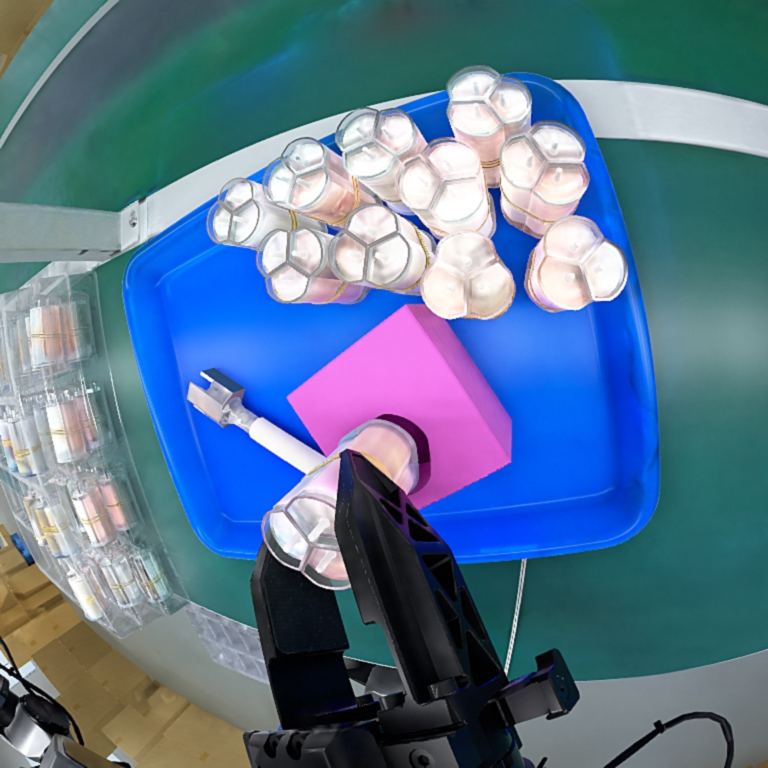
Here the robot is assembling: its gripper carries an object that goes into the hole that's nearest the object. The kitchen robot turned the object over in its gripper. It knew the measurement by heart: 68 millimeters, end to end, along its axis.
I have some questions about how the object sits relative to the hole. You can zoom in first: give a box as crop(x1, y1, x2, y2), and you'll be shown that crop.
crop(220, 370, 460, 610)
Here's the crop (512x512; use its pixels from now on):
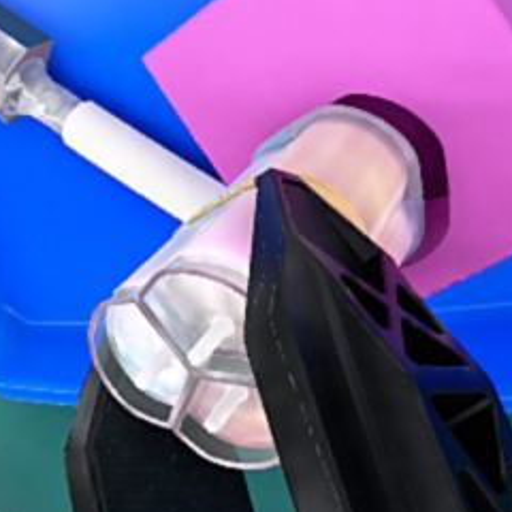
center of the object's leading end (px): (339, 194)
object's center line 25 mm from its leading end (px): (295, 249)
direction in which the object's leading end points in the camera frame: [0.30, -0.22, 0.93]
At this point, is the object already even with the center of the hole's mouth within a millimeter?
yes
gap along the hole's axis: 0.8 mm
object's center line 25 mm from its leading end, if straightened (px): (292, 248)
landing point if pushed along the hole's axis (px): (340, 192)
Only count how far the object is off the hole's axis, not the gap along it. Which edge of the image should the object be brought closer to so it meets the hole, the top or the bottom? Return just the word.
top
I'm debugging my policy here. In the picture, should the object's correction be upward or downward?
Upward
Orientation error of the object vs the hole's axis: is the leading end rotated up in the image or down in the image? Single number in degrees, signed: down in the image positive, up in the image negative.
-1
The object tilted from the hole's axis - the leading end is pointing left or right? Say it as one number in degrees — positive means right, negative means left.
-1
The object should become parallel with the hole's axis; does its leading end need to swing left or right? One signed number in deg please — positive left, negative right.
-1
